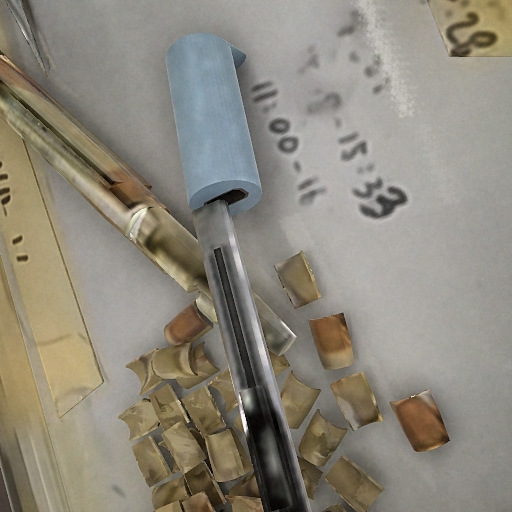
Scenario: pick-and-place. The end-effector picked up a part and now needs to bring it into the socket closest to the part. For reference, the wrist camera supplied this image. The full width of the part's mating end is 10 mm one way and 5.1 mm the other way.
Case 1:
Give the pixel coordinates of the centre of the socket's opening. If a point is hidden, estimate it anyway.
(225, 199)

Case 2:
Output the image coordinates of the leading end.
(209, 208)

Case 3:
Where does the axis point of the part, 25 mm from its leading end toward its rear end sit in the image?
(231, 292)

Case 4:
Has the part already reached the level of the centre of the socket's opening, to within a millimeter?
Yes

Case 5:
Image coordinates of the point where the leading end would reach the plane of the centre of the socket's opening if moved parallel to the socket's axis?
(209, 205)

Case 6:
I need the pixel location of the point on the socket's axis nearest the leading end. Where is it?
(226, 202)

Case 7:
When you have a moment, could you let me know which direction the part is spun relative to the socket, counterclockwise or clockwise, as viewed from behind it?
Clockwise

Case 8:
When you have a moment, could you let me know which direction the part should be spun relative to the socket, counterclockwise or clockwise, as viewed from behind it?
Counterclockwise

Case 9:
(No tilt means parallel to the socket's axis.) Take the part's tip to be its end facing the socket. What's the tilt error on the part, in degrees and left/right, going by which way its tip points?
4° left

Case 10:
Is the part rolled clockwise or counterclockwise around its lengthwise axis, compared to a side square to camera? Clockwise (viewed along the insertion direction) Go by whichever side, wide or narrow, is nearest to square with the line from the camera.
Counterclockwise

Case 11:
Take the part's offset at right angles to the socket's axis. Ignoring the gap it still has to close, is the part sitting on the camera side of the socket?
No

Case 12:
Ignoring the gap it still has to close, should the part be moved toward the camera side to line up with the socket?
Yes

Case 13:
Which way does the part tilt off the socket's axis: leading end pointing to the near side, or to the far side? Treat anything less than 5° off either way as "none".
none
